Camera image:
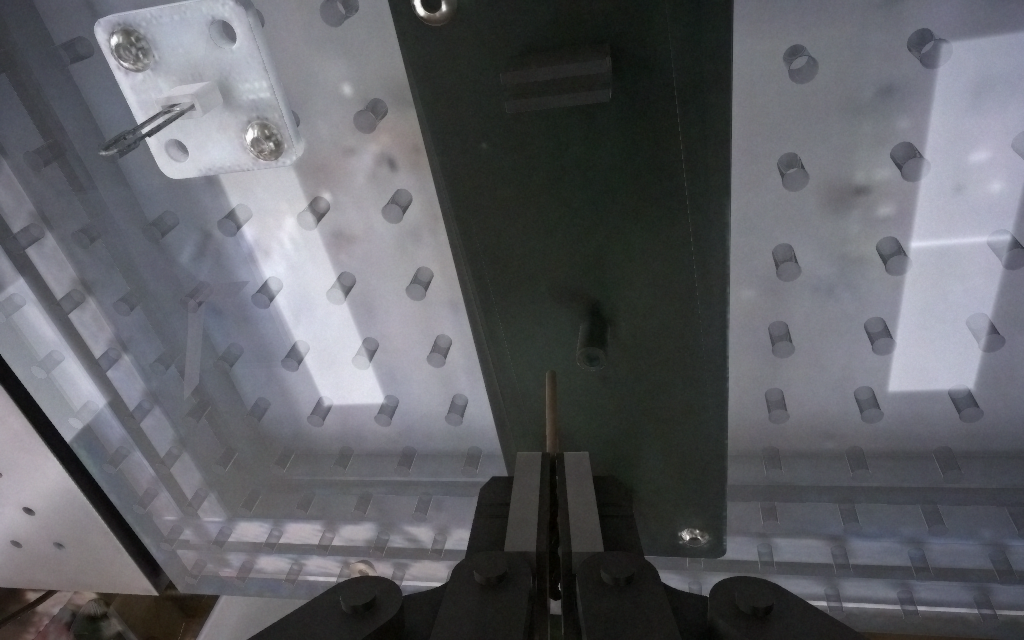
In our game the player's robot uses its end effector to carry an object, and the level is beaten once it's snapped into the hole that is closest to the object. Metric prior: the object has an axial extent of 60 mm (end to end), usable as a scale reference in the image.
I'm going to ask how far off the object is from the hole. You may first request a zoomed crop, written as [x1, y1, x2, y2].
[440, 290, 650, 500]
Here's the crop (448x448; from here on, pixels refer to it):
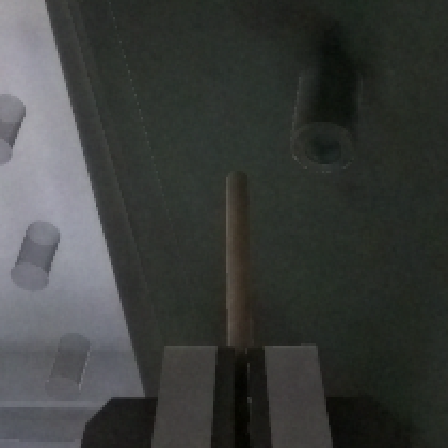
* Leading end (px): (237, 177)
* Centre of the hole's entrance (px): (323, 149)
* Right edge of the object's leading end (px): (248, 178)
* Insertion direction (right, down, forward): [0.16, -0.58, 0.79]
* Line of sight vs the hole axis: 39°
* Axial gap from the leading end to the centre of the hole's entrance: 10.5 mm
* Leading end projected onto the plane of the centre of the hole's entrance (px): (247, 120)
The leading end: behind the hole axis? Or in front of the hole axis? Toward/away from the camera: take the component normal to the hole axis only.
In front
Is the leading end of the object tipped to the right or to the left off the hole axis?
Left
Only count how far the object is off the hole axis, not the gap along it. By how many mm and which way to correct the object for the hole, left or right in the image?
9.4 mm right
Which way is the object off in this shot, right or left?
It's off to the left.
